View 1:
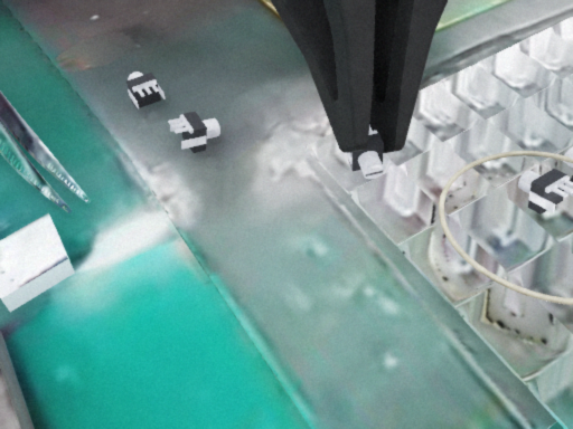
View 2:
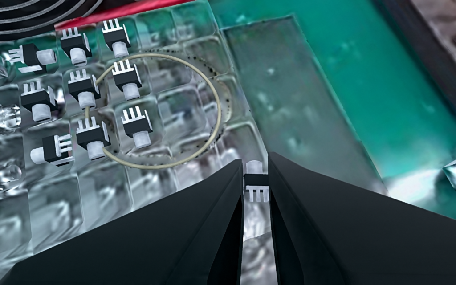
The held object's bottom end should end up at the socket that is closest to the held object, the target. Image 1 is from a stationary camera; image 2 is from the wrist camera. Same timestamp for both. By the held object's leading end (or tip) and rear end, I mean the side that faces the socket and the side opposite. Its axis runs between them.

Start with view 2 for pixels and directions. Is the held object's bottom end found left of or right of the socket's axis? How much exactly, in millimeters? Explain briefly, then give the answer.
Leading end at (252, 186), socket at (259, 199)
Gap along the axis ≈ 1.6 mm
Pushed straight in, it lands at (252, 187)
Its miss has a component of 7.4 px left
Scale that way ≈ 2.45 px/mm
Offset = 7.4 / 2.45 = 3.0 mm
=> left, 3.0 mm

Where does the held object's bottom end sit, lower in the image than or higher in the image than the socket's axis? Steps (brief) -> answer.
Leading end at (252, 186), socket at (259, 199)
Gap along the axis ≈ 1.6 mm
Pushed straight in, it lands at (252, 187)
Its miss has a component of 12.4 px up in the image
Scale that way ≈ 2.49 px/mm
Offset = 12.4 / 2.49 = 5.0 mm
=> higher

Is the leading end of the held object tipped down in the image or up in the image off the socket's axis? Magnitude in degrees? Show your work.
Leading end at (252, 186)
10 mm back along its center line: (258, 179)
If it were straight, that would be at (256, 181)
The difference has a component of 2.1 px up in the image
At about 2.7 px/mm, that's 2.1 / 2.7 = 0.8 mm
Its rear end leans asin(0.8 / 10) = 5° that way, so its leading end points down in the image
=> down, 5°
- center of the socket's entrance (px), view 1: (350, 157)
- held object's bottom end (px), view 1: (365, 162)
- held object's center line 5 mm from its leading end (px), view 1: (365, 152)
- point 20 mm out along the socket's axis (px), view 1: (354, 107)
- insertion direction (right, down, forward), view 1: [0.02, 0.65, 0.76]
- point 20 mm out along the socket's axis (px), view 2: (269, 191)
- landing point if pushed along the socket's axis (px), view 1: (364, 166)
